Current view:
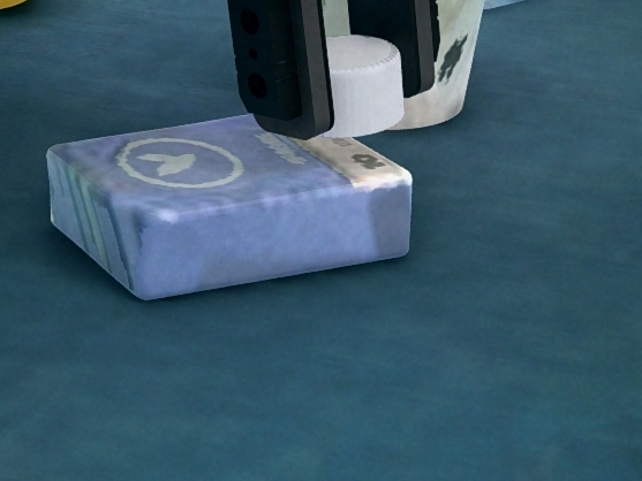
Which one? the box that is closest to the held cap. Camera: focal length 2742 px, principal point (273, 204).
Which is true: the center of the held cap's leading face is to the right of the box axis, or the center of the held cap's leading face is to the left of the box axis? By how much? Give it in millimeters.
28 mm right
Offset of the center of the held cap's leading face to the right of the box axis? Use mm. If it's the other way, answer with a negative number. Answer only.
28
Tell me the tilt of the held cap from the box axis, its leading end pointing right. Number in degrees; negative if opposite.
6
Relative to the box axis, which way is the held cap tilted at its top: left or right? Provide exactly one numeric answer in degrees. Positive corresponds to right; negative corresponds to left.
-6
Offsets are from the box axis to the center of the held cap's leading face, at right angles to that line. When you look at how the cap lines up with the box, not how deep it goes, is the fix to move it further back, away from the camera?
No
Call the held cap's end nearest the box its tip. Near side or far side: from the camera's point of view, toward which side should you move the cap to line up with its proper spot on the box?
Near side
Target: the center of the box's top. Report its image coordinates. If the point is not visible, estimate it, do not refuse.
(227, 156)
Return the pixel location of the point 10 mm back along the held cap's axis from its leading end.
(341, 78)
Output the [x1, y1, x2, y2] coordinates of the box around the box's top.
[42, 103, 413, 217]
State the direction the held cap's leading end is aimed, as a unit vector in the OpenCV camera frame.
[0.06, 0.92, 0.38]
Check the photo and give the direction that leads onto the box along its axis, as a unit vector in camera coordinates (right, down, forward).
[-0.05, 0.93, 0.37]
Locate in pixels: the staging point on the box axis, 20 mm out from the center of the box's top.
(230, 79)
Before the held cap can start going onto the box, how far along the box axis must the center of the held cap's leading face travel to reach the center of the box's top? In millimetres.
8 mm
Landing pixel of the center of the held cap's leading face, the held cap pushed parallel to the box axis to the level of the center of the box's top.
(341, 148)
